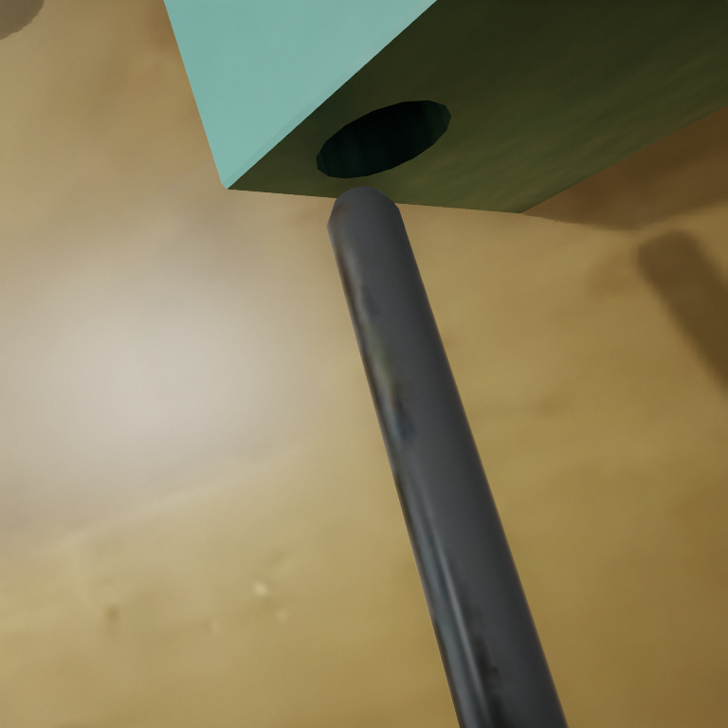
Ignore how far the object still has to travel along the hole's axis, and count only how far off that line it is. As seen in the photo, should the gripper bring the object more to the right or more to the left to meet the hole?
It should bring it more to the right.
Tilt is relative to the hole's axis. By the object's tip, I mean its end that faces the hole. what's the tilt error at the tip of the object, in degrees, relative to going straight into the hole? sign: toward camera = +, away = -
-16°
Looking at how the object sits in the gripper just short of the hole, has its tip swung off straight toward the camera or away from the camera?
Its tip has swung 16° away from the camera.
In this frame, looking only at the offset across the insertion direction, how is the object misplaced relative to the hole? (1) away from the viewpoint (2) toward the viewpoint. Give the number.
1
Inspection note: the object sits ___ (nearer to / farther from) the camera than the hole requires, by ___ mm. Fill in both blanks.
Farther from, 3.8 mm
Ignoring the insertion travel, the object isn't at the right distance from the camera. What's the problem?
It's too far from the camera.
